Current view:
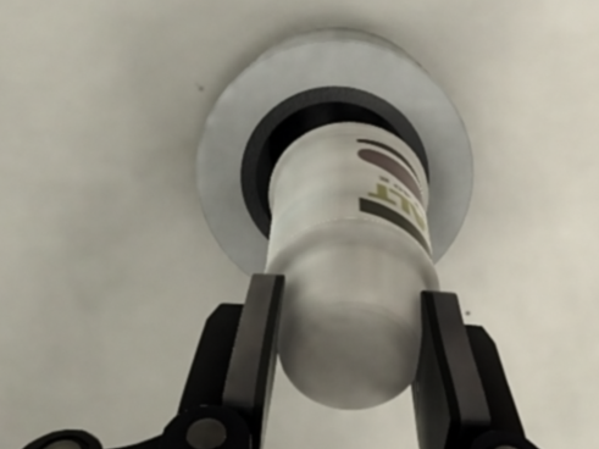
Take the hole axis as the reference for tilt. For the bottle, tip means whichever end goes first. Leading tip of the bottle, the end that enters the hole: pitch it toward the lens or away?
Away
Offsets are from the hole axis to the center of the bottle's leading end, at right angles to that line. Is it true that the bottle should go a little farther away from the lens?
No
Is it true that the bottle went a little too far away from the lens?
Yes
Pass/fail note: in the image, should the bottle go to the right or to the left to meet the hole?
To the left
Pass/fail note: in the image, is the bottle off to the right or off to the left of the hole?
Off to the right
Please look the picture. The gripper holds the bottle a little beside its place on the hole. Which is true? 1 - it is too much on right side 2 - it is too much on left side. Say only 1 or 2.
1
